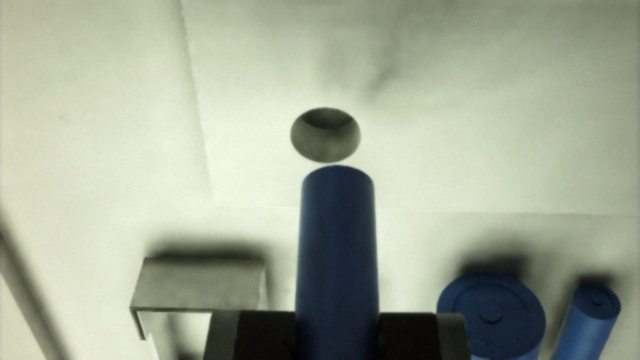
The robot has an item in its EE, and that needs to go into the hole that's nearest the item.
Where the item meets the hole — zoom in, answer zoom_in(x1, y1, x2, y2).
zoom_in(140, 0, 500, 360)
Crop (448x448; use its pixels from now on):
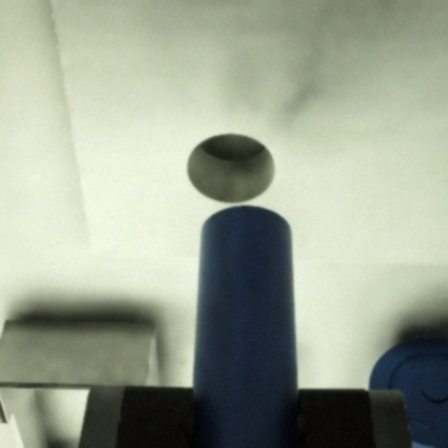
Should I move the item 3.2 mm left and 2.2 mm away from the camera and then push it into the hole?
Not yet. Swing the item's back end 7 degrees toward the camera, pivoting on its leading end. Then make that move, and slide it straight in.
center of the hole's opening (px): [231, 170]
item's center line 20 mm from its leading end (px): [245, 330]
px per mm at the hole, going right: 5.1
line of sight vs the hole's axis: 39 degrees
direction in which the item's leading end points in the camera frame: [0.02, -0.76, 0.64]
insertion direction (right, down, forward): [0.04, -0.68, 0.73]
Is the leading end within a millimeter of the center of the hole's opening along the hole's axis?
no
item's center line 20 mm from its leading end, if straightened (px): [244, 320]
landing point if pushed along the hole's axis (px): [247, 161]
